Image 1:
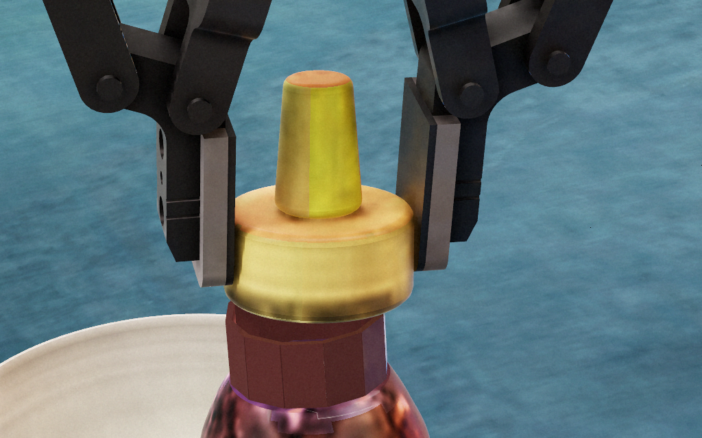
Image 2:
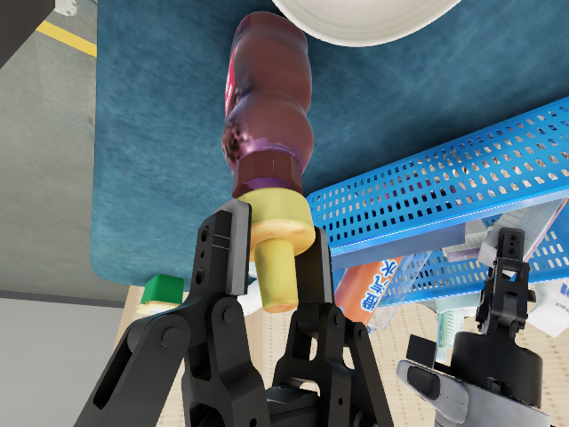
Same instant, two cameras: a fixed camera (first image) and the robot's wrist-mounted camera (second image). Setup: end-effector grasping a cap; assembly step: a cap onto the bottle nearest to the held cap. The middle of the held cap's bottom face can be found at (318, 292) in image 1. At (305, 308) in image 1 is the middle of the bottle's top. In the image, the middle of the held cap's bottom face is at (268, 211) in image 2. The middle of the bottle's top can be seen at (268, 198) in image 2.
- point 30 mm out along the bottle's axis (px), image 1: (295, 182)
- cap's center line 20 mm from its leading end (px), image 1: (318, 204)
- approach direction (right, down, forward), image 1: [0.06, 0.91, 0.40]
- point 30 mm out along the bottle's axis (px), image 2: (268, 254)
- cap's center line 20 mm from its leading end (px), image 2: (272, 247)
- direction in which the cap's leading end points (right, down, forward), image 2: [-0.14, -0.84, 0.53]
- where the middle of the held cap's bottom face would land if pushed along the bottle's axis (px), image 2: (268, 202)
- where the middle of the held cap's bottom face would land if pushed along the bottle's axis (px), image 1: (320, 313)
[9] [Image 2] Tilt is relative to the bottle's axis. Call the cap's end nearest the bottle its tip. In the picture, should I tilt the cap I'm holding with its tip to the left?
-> No
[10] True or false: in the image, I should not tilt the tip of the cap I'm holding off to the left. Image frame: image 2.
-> True
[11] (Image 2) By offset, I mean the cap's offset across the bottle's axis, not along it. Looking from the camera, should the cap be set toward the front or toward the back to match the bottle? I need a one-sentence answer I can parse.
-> It should be set toward the front.
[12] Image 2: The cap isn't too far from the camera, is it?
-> Yes, it is.
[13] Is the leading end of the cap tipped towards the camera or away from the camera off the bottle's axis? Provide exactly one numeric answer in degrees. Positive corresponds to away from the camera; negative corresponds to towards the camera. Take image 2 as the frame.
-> 1
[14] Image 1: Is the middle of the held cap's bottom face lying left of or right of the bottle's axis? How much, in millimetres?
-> 3.2 mm right
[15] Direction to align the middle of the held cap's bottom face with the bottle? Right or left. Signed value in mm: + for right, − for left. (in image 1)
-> -3.2
